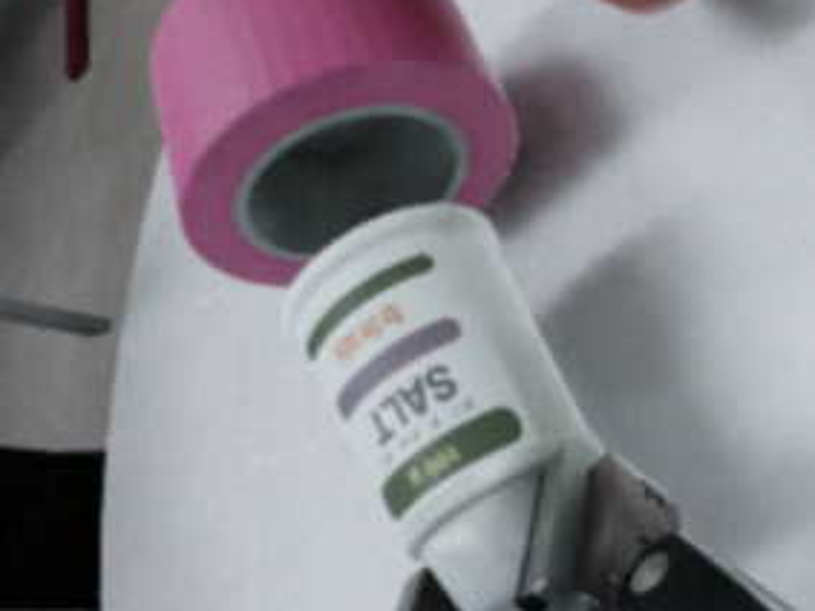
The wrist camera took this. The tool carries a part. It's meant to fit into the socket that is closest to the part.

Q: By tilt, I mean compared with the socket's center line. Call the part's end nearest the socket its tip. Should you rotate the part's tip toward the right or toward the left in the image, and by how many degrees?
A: Toward the right, 6°
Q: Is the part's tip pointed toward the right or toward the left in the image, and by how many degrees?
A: Toward the left, 6°
